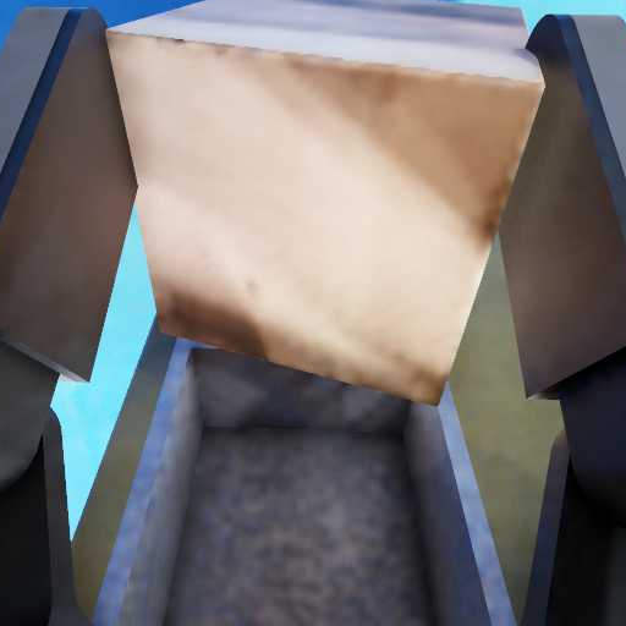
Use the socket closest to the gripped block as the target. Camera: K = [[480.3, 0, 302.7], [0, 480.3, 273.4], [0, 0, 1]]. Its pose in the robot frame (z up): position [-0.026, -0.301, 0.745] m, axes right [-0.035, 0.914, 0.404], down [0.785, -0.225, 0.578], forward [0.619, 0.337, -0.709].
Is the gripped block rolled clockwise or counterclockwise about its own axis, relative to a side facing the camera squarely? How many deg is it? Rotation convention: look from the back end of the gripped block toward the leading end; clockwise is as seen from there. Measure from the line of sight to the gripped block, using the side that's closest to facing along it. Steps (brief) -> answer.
Across its leading end, its midline runs from [219, 258] to [449, 310]
Square to the camera, that would run from [211, 272] to [448, 293]
So it's rolled about 12° clockwise
=> clockwise, 12°

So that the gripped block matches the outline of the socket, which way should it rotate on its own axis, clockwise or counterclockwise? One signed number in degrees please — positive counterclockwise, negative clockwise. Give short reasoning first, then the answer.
Across its leading end, its midline runs from [219, 258] to [449, 310]
Matched to the socket, that would run from [208, 278] to [446, 287]
So it's rolled about 17° clockwise
=> 17

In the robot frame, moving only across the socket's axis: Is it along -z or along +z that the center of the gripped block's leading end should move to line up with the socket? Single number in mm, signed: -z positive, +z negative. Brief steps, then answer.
Move right ≈ -1.2 mm, along [0.00, 0.88, 0.48]
Move to the far side ≈ -29.9 mm, along [0.00, 0.48, -0.88]
z: -1.2 × 0.48 + -29.9 × -0.88 = 25.7 mm
=> -25.7

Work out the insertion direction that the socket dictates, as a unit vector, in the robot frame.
[1.00, 0.00, 0.00]

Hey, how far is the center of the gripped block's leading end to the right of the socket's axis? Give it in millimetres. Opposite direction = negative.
1.2

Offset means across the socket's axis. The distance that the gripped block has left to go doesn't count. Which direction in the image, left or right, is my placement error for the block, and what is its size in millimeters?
Right, 1.2 mm

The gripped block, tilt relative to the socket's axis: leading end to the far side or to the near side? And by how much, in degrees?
near side, 1°

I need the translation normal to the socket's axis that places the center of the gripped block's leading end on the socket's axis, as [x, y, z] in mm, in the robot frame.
[0.0, -15.5, 25.6]

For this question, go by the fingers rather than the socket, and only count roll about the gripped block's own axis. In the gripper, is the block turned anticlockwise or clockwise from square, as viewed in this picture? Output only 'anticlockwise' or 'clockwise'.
clockwise

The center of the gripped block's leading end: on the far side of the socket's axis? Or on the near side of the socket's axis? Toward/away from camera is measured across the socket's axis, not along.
far side

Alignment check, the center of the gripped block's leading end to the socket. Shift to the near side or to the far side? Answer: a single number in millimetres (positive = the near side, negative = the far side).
29.9
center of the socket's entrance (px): [307, 459]
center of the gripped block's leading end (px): [328, 283]
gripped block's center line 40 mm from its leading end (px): [346, 79]
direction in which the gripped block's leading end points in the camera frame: [-0.04, 0.79, 0.61]
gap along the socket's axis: 16.0 mm
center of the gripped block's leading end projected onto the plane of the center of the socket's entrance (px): [323, 338]
